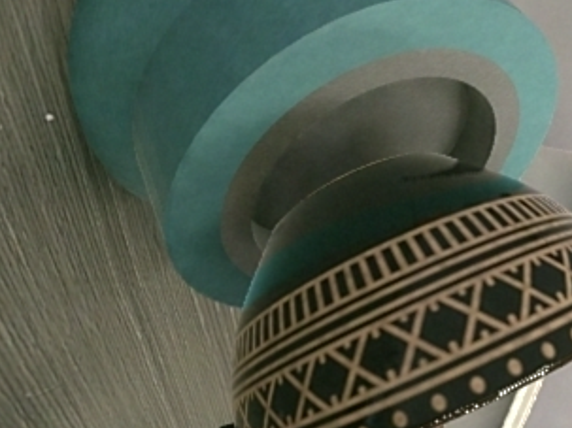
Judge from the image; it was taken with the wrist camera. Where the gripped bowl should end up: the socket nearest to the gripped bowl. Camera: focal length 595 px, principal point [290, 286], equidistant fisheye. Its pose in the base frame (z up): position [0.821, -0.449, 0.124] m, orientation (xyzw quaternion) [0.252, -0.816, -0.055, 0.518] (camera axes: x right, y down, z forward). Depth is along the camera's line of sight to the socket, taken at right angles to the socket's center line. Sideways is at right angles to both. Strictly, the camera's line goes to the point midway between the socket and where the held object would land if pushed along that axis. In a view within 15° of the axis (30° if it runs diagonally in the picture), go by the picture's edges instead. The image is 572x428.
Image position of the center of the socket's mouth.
[381, 185]
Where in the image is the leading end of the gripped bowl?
[359, 202]
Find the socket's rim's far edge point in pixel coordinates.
[411, 239]
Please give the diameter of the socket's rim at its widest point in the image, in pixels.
272 px
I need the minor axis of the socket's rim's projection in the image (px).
151 px
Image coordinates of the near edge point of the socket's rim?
[335, 107]
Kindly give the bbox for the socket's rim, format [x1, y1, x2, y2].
[251, 77, 495, 269]
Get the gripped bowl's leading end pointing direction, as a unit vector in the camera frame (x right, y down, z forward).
[-0.38, -0.90, 0.23]
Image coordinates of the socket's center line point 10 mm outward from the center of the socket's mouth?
[396, 209]
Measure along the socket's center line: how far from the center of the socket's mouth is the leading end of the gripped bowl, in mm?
8.2 mm
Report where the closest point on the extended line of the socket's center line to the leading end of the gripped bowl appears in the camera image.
[393, 205]
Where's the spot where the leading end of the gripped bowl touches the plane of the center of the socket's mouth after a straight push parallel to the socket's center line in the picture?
[347, 181]
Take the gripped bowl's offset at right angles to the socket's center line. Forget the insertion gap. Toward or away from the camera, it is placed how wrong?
Too much toward the camera
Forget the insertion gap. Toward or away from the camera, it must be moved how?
Away from the camera
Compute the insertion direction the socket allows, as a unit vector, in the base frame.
[0.00, -0.60, -0.80]
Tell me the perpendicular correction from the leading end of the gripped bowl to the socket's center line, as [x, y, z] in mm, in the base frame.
[-10.6, -7.0, 5.2]
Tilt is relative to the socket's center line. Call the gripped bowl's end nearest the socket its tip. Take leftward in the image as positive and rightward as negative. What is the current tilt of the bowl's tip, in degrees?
-5°
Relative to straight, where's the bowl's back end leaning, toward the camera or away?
It's leaning away from the camera.
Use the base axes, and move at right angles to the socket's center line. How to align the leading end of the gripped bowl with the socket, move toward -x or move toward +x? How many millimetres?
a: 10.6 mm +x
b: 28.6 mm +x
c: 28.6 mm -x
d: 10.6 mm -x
d
